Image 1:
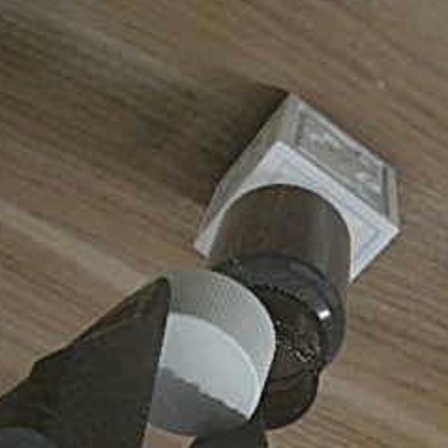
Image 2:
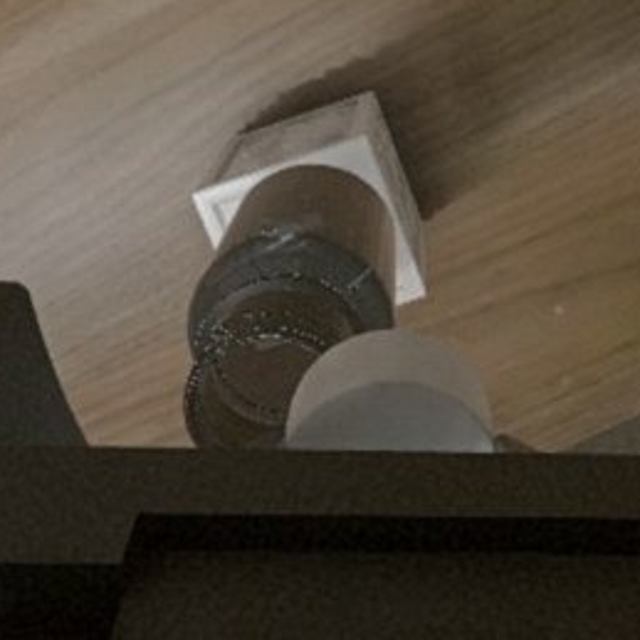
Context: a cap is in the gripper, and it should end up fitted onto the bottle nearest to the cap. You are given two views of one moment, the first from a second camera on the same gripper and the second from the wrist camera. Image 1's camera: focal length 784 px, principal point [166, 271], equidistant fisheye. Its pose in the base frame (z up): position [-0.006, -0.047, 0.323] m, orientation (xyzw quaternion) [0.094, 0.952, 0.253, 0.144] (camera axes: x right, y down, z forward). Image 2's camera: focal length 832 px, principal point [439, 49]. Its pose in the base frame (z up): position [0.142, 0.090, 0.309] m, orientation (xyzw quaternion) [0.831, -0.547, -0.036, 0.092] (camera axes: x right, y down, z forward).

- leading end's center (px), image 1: [200, 331]
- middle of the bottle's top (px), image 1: [253, 385]
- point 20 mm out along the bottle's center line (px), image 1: [242, 437]
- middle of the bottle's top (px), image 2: [270, 410]
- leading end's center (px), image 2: [389, 424]
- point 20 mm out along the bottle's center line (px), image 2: [251, 485]
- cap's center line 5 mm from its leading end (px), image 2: [389, 439]
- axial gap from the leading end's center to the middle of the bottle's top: 4.2 mm
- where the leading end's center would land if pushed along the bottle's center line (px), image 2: [390, 410]
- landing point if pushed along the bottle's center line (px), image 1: [204, 322]

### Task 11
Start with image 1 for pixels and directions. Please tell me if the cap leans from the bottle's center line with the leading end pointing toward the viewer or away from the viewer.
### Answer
toward

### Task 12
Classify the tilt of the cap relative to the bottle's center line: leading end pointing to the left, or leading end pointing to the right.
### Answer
right

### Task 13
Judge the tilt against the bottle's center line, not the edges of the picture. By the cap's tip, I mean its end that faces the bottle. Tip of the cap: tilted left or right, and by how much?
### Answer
Right by 4°

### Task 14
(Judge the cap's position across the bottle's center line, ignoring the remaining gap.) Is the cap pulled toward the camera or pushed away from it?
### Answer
pulled

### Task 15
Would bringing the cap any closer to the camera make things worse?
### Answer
Yes

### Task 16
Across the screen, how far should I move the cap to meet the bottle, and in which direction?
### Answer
16.5 mm to the right

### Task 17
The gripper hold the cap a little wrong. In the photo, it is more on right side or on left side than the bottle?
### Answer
Left side
